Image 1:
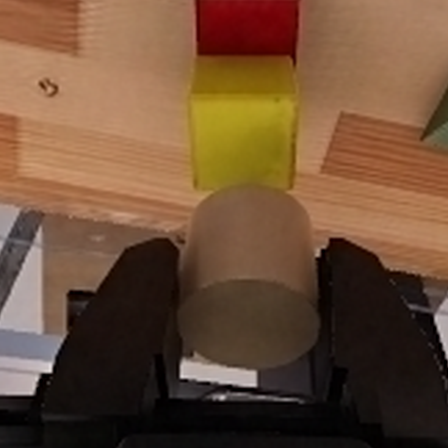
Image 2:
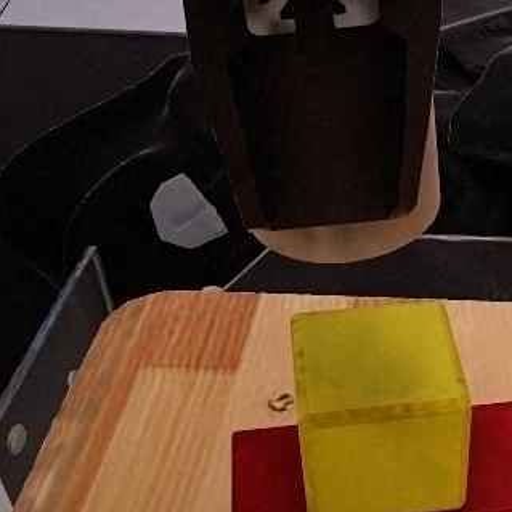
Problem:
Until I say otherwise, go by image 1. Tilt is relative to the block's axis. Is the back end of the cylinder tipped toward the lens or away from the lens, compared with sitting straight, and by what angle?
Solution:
Away from the lens, 4°

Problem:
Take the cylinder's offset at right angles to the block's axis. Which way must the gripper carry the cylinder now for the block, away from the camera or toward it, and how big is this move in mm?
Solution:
Toward the camera, 4.0 mm.

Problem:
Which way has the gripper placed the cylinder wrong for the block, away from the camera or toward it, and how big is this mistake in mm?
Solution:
Away from the camera, 4.0 mm.

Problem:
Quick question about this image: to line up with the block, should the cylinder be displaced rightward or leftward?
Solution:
It should be displaced leftward.

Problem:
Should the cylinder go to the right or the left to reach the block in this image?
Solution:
The left

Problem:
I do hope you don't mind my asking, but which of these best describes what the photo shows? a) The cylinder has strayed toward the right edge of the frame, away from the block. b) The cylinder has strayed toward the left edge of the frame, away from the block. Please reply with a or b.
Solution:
a
